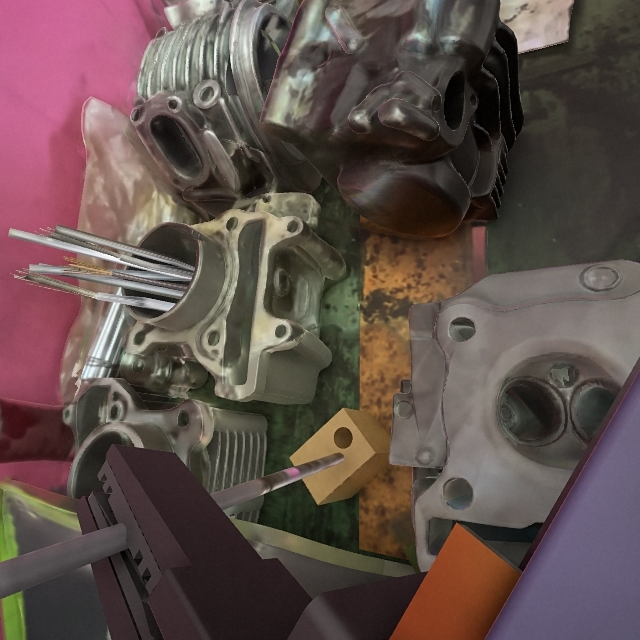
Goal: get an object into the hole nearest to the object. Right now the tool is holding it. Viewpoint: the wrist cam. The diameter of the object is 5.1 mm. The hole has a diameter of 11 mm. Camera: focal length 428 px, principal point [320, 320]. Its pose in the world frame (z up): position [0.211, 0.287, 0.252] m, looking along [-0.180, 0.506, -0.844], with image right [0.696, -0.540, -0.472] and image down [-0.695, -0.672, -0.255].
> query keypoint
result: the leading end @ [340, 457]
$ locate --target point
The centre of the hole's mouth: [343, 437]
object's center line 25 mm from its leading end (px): [322, 463]
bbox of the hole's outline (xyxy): [333, 427, 352, 448]
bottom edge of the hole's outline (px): [343, 448]
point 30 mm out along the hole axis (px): [315, 436]
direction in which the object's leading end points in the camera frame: [0.34, 0.19, 0.92]
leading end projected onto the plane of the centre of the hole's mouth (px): [350, 457]
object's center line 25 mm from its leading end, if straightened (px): [315, 458]

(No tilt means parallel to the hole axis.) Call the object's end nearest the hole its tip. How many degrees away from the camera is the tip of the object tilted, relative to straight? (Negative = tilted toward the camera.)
8°

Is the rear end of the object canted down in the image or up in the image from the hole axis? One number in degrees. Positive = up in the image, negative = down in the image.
-5

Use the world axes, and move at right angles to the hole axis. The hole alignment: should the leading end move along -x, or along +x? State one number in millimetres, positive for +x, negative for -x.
+2.4

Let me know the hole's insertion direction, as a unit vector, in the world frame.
[0.00, 0.00, -1.00]

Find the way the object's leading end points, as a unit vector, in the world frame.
[-0.06, 0.16, -0.99]

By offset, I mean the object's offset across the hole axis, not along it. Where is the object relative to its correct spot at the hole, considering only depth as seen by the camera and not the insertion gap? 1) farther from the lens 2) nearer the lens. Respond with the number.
2

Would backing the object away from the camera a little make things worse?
No
